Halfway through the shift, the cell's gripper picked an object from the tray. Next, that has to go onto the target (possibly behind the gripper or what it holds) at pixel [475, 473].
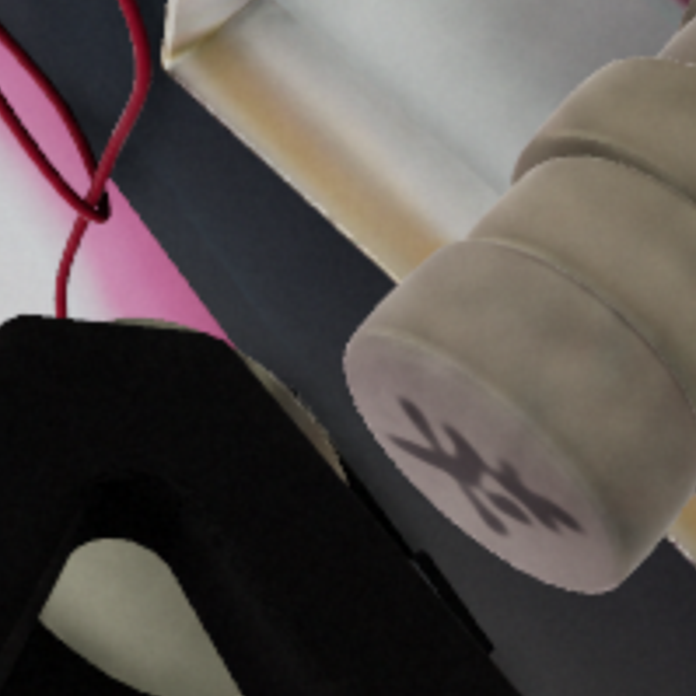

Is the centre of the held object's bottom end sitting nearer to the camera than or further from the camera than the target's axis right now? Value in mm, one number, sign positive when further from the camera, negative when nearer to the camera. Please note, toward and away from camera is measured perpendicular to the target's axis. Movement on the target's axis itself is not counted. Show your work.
Leading end at (198, 473), target at (475, 473)
Gap along the axis ≈ 13.2 mm
Pushed straight on, it lands at (323, 349)
Its miss has a component of 14.6 px further from the camera
Scale that way ≈ 4.59 px/mm
Offset = 14.6 / 4.59 = 3.2 mm
Answer: 3.2
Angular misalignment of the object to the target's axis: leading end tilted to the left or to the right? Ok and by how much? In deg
left, 3°
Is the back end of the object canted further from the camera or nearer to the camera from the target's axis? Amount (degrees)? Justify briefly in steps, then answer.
If it were straight, the object would be seen about 79° from end-on
It's seen about 51° from end-on
Its back end leans 79 - 51 = 28° nearer to the camera, so its leading end points further from the camera
Answer: nearer, 28°
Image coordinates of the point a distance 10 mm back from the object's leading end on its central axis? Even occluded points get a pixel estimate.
(114, 556)
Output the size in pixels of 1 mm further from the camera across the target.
4.9
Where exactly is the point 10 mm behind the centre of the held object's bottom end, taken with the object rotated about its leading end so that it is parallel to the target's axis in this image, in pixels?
(97, 571)
